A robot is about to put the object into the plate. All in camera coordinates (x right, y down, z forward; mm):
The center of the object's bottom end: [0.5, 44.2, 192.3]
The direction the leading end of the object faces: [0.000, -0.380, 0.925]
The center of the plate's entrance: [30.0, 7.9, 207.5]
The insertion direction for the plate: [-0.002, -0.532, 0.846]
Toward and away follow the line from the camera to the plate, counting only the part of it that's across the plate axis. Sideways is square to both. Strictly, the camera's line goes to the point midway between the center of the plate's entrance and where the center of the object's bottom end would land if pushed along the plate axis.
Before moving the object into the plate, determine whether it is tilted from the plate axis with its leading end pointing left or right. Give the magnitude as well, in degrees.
Left, 1.0°

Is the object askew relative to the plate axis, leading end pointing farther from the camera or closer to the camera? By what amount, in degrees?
Farther, 9.8°

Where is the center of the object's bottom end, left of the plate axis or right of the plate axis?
Left

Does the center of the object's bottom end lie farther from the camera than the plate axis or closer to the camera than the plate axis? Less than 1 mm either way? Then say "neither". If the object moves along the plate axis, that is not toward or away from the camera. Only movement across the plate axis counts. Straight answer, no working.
Farther
